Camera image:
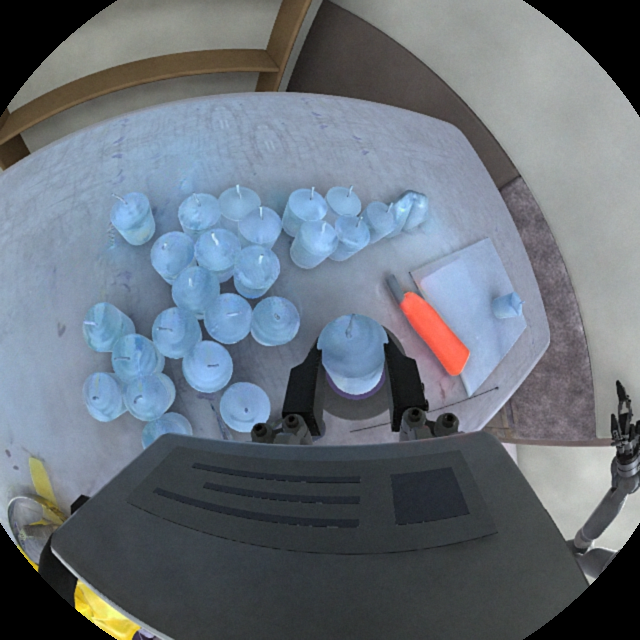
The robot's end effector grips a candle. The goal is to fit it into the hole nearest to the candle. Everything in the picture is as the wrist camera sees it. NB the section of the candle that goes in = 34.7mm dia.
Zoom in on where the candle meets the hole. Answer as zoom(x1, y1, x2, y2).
zoom(280, 310, 410, 440)
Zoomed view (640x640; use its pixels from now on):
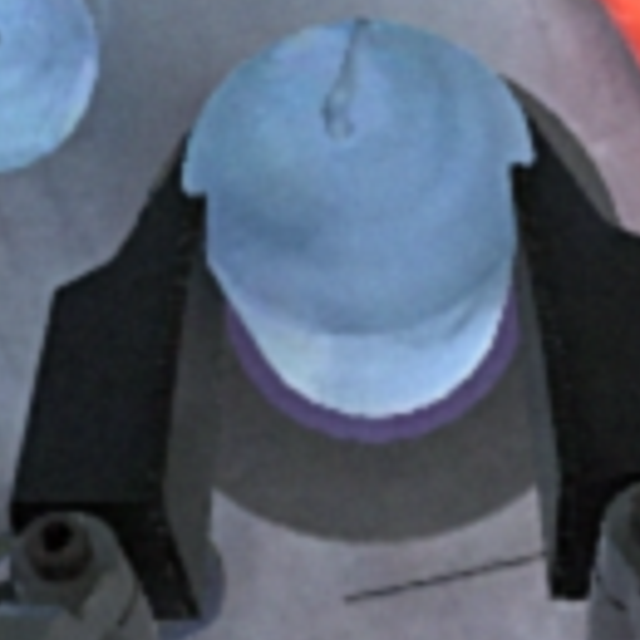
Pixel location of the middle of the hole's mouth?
(374, 288)
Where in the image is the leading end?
(377, 301)
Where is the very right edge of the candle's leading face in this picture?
(500, 295)
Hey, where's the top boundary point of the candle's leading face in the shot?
(375, 191)
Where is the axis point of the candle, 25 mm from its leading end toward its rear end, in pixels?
(365, 224)
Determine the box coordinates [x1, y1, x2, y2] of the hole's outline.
[247, 163, 503, 416]
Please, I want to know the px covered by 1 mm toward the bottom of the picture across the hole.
7.1
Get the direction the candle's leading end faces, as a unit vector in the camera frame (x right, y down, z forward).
[0.18, 0.54, 0.83]
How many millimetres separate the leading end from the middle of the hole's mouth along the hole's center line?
Can't tell exactly when looking along the axis: about 1 to 20 mm. A side view would settle it.
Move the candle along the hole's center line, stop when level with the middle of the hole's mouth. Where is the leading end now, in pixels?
(379, 306)
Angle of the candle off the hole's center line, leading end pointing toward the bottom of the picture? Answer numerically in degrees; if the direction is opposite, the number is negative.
14
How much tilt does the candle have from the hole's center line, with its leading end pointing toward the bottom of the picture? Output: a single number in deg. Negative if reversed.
14
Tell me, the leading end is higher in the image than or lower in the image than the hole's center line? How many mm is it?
2.6 mm lower
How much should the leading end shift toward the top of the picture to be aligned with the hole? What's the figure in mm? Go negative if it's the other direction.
2.6
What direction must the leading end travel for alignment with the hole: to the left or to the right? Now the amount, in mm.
0.5 mm left
